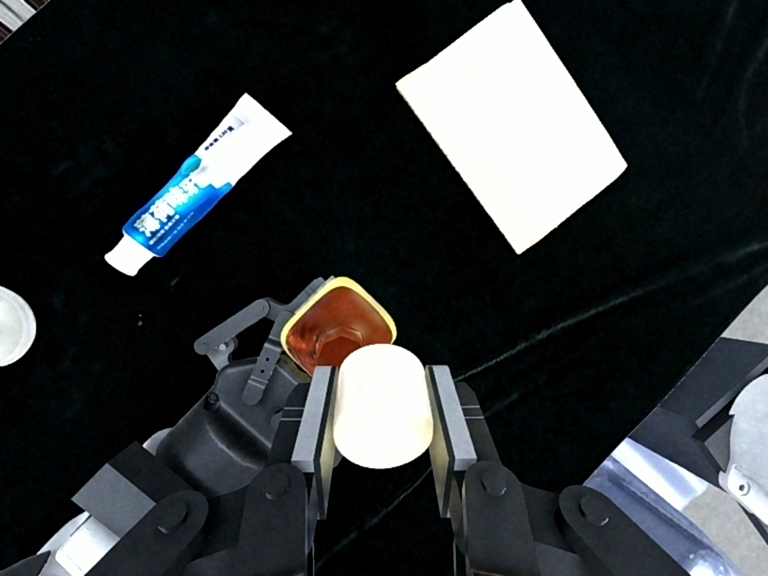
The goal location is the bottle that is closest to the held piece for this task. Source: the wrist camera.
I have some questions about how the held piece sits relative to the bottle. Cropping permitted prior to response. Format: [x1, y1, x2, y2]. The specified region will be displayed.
[280, 240, 460, 420]
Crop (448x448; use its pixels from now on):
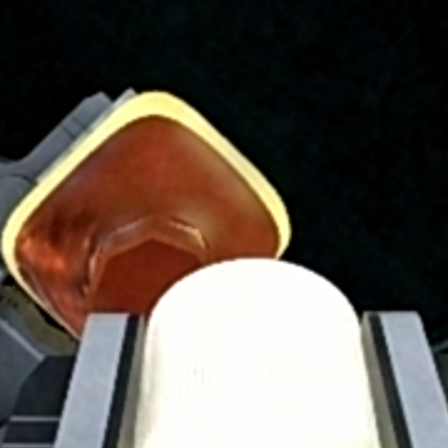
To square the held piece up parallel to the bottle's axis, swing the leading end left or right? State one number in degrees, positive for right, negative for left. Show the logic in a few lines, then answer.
Leading end at x=255, y=344
10 mm back along its center line: x=256, y=395
If it were straight, that would be at x=263, y=365
The difference has a component of 6.5 px left
At about 7.55 px/mm, that's 6.5 / 7.55 = 0.9 mm
Its rear end leans asin(0.9 / 10) = 5° that way, so its leading end points right
Final answer: -5
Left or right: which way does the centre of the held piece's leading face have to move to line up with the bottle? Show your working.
Leading end at x=255, y=344, bottle at x=154, y=300
Gap along the axis ≈ 30.0 mm
Pushed straight on, it lands at x=236, y=296
Its miss has a component of 81.8 px right
Scale that way ≈ 5.71 px/mm
Offset = 81.8 / 5.71 = 14.3 mm
Final answer: Left
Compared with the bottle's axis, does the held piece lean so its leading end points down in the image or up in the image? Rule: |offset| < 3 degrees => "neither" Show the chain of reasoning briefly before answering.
Leading end at x=255, y=344
10 mm back along its center line: x=256, y=395
If it were straight, that would be at x=263, y=365
The difference has a component of 31.5 px down in the image
At about 7.54 px/mm, that's 31.5 / 7.54 = 4.2 mm
Its rear end leans asin(4.2 / 10) = 25° that way, so its leading end points up in the image
Final answer: Up
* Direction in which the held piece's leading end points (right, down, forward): [-0.02, -0.44, 0.90]
